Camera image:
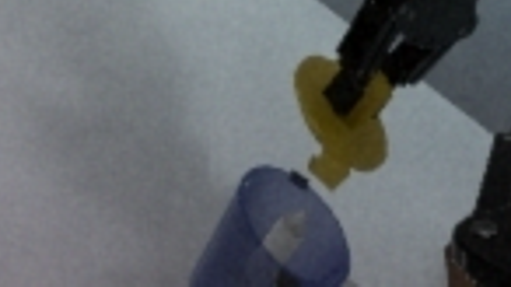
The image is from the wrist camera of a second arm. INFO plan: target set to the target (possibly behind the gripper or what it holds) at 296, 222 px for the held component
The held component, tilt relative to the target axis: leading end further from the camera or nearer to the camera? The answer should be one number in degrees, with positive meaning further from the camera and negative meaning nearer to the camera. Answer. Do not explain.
5

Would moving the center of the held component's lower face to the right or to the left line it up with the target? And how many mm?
17.8 mm right

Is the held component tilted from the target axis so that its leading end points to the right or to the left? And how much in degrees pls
9° left
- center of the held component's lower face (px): (328, 123)
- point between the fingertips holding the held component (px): (348, 106)
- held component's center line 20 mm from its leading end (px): (354, 98)
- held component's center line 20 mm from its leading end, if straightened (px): (351, 93)
